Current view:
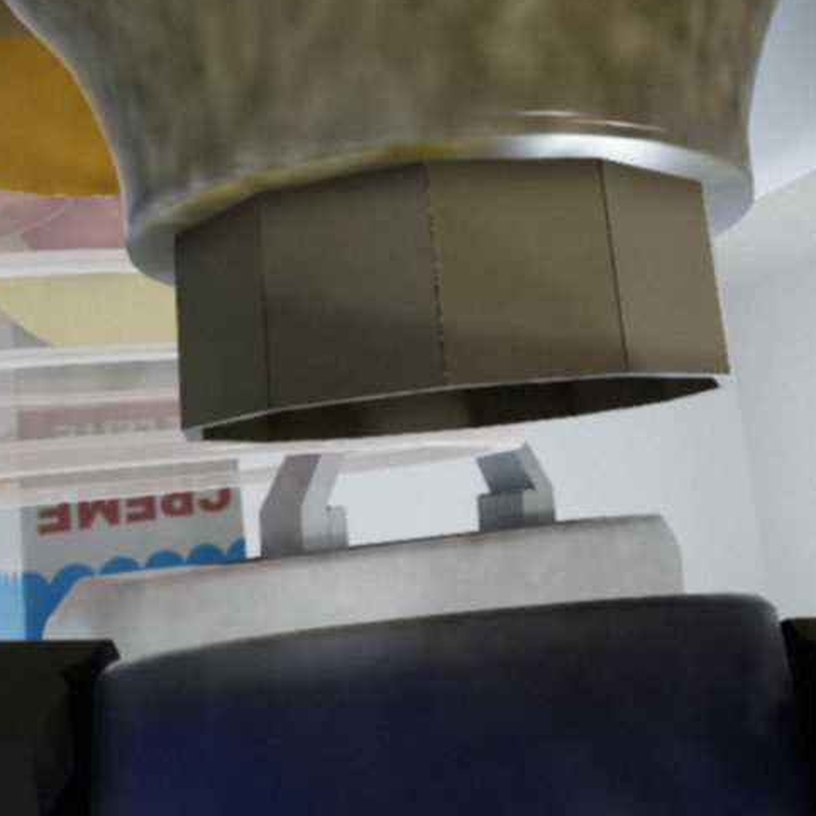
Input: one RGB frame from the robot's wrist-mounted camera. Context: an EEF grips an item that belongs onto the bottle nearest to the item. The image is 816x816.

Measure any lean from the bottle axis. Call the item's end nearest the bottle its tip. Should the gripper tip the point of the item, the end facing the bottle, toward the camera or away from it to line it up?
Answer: Toward the camera
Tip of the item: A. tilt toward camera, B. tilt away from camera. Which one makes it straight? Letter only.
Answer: A
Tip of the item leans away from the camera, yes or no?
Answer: Yes
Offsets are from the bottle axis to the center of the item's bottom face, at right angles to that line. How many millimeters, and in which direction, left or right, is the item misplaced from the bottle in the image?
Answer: 3.6 mm, left
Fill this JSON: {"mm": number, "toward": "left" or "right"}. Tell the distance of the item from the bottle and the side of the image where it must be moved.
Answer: {"mm": 3.6, "toward": "right"}
